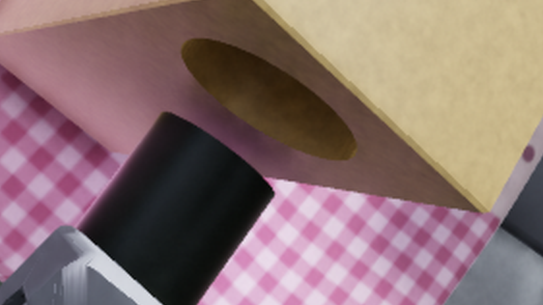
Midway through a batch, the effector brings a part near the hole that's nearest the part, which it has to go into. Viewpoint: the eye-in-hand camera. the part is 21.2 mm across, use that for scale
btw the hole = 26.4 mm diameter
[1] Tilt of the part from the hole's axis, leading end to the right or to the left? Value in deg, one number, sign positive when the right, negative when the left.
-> 2.9

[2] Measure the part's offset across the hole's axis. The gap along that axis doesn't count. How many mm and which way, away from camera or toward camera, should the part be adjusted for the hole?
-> 21.3 mm toward the camera.

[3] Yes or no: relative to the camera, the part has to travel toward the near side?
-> Yes

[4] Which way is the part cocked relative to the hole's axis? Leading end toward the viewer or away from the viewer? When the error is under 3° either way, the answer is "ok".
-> toward

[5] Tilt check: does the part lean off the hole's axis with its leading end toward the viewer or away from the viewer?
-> toward

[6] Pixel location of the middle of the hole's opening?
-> x=265, y=101

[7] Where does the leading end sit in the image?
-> x=217, y=154

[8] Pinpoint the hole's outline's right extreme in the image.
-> x=353, y=157

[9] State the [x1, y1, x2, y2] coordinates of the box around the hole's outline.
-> [181, 38, 357, 160]

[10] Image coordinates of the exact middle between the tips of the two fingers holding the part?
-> x=100, y=301

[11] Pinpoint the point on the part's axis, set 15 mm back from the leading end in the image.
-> x=158, y=234

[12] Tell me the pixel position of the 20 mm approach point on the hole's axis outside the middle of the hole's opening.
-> x=182, y=229

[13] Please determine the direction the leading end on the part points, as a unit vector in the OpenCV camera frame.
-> [0.60, -0.78, 0.18]

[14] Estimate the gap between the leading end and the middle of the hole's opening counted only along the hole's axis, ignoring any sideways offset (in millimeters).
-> 4.3

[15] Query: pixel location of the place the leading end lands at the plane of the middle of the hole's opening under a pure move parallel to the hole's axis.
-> x=232, y=131
